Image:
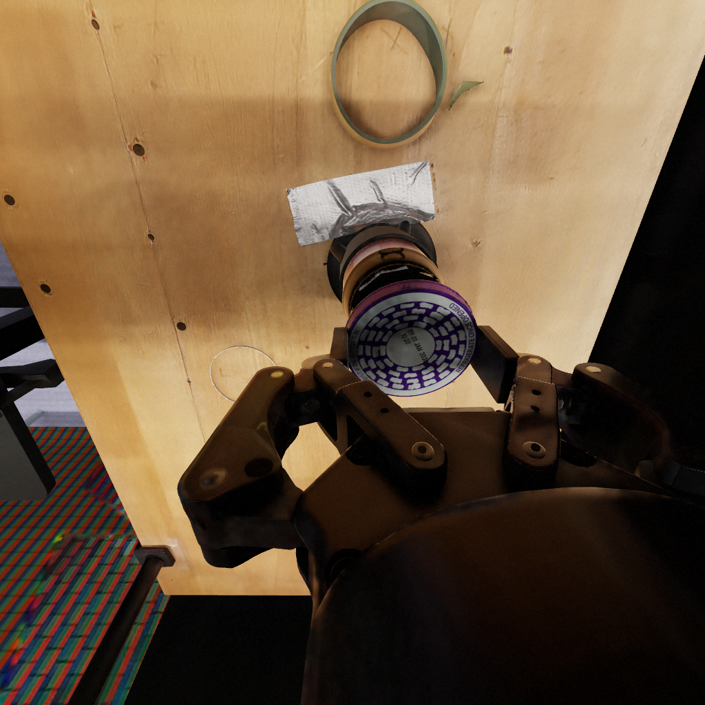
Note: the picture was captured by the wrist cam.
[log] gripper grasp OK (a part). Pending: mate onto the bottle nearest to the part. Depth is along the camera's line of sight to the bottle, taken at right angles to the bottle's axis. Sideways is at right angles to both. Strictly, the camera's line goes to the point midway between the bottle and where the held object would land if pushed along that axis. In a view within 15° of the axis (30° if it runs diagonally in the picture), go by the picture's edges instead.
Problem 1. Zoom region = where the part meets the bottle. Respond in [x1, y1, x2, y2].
[320, 210, 520, 410]
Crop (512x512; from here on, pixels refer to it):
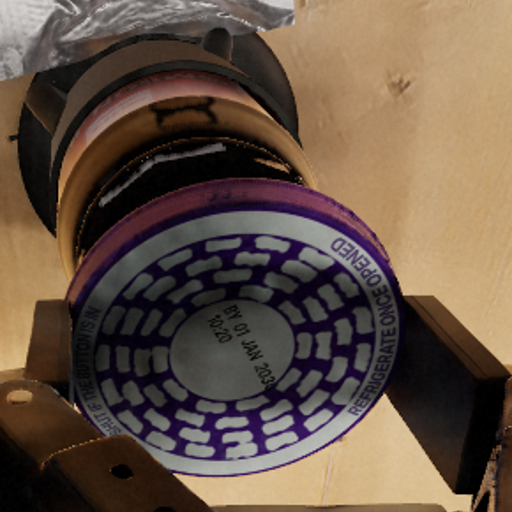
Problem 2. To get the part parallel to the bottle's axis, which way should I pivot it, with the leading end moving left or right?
left
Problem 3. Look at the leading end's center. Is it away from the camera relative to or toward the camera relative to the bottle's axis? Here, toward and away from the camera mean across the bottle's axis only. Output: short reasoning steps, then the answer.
Leading end at [226, 331], bottle at [206, 277]
Gap along the axis ≈ 33.2 mm
Pushed straight on, it lands at [205, 271]
Its miss has a component of 5.9 px toward the camera
Scale that way ≈ 3.88 px/mm
Offset = 5.9 / 3.88 = 1.5 mm
Final answer: toward
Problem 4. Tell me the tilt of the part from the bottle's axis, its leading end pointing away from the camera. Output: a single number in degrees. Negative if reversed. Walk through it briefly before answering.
If it were straight, the part would be seen about 27° from end-on
It's seen about 36° from end-on
Its tail end leans 36 - 27 = 9° away from the camera, so its leading end points toward the camera
Final answer: -9
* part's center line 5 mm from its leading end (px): [230, 346]
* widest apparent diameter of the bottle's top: 256 px
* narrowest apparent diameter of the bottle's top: 230 px
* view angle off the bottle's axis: 23°
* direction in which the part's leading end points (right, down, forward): [-0.01, -0.60, 0.80]
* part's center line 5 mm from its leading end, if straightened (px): [230, 342]
